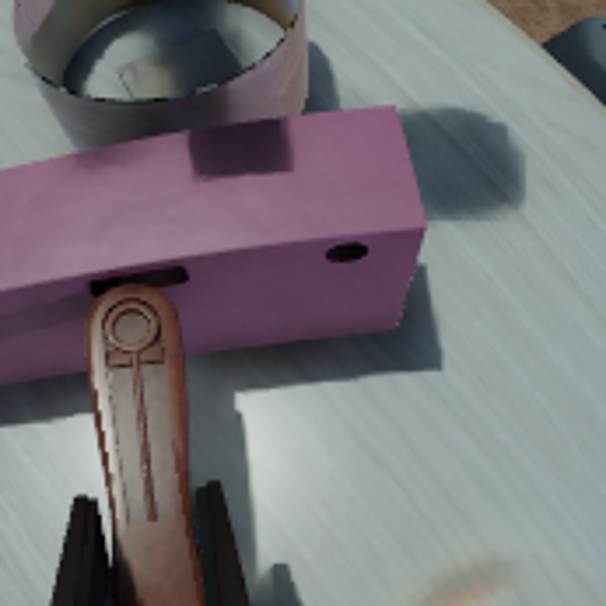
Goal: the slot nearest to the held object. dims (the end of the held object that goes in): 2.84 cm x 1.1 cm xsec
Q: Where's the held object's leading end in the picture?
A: [128, 288]

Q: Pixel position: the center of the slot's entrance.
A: [136, 282]

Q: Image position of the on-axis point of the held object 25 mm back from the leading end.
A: [136, 365]

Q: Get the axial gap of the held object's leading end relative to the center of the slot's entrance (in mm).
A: 0.2

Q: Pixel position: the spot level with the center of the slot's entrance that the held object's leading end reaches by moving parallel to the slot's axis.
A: [128, 287]

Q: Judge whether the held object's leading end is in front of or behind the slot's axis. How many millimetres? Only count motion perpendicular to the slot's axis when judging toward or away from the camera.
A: Unclear from this view: probably between 0.0 mm and 11.0 mm behind. I'd look again from closer, or from another side.

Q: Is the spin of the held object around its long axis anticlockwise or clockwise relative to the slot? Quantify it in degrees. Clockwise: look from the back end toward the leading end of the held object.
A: 6.8° clockwise
